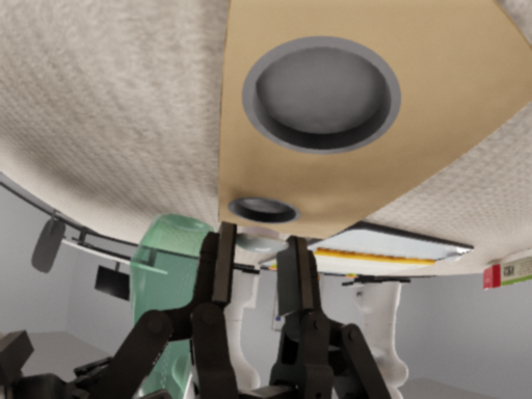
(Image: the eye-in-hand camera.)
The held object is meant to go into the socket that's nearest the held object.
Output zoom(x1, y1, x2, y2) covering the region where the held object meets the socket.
zoom(210, 160, 330, 280)
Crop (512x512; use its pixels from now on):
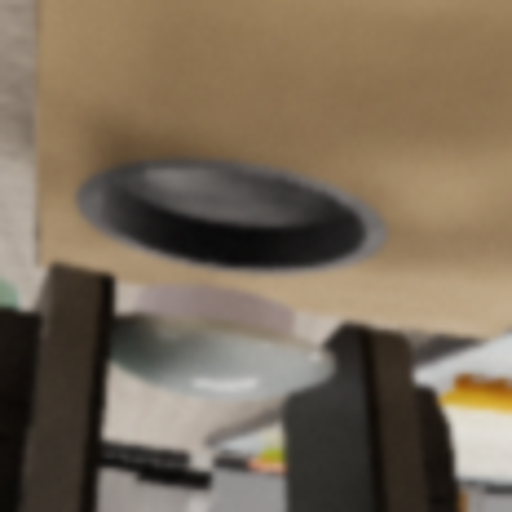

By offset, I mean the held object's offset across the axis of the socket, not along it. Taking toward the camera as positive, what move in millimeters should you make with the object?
-3.8 mm

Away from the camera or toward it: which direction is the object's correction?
Away from the camera.

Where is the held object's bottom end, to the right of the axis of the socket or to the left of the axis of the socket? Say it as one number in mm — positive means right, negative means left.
-0.6
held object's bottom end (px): (215, 307)
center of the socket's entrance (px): (230, 224)
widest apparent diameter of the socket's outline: 273 px
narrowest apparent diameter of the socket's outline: 96 px
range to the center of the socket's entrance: 12.3 cm
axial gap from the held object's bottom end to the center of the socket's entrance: 11.8 mm
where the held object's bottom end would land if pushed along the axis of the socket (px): (227, 213)
